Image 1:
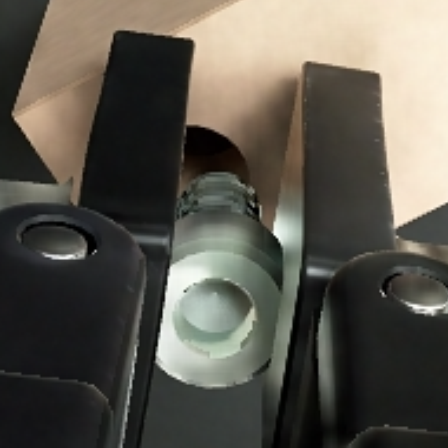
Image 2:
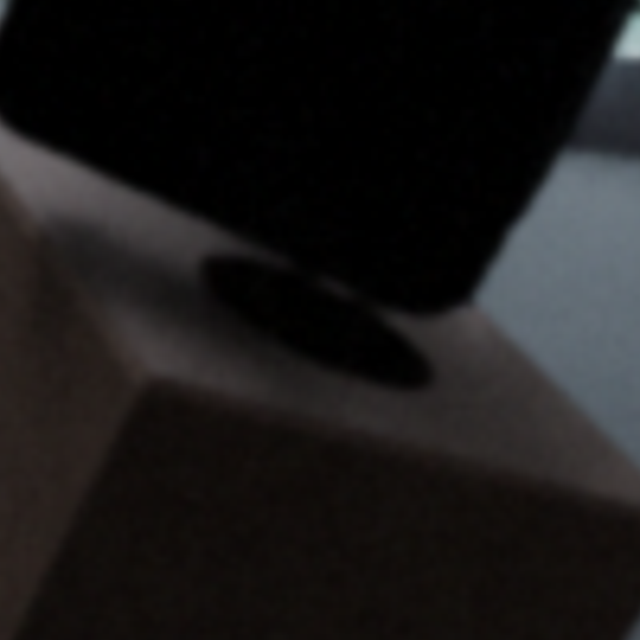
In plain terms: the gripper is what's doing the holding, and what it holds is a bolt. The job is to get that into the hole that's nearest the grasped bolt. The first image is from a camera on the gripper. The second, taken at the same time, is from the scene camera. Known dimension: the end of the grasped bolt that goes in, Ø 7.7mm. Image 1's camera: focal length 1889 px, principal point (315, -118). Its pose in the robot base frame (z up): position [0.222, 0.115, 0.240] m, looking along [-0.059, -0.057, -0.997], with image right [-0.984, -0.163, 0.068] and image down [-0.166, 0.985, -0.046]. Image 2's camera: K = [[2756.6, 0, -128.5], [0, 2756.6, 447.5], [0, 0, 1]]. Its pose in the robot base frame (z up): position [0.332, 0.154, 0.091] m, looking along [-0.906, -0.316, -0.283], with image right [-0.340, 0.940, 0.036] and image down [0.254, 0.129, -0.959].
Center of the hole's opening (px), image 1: (189, 179)
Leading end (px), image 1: (218, 212)
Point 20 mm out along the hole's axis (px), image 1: (174, 296)
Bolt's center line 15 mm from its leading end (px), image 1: (216, 272)
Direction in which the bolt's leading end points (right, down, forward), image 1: [-0.04, -0.16, 0.99]
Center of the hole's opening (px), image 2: (316, 320)
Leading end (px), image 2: (388, 278)
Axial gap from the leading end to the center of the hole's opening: 2 mm
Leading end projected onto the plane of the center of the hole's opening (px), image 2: (364, 323)
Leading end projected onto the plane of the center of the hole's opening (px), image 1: (219, 200)
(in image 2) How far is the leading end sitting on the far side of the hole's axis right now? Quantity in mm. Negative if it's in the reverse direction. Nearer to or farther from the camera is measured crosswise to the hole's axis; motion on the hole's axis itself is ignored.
3
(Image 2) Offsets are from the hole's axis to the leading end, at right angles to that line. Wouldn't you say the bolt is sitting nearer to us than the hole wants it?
No
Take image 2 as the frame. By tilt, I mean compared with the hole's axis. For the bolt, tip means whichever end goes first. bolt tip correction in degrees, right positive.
-10.5
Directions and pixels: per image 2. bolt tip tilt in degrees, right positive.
10.5
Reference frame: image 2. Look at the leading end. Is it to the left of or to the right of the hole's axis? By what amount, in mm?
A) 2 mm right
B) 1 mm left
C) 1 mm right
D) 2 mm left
A
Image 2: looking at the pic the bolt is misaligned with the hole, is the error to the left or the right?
to the right
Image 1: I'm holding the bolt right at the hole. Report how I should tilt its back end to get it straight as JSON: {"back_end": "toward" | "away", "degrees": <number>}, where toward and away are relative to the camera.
{"back_end": "away", "degrees": 10.5}
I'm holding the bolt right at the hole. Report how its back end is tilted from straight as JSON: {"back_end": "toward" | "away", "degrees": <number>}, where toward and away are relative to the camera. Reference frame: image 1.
{"back_end": "toward", "degrees": 10.5}
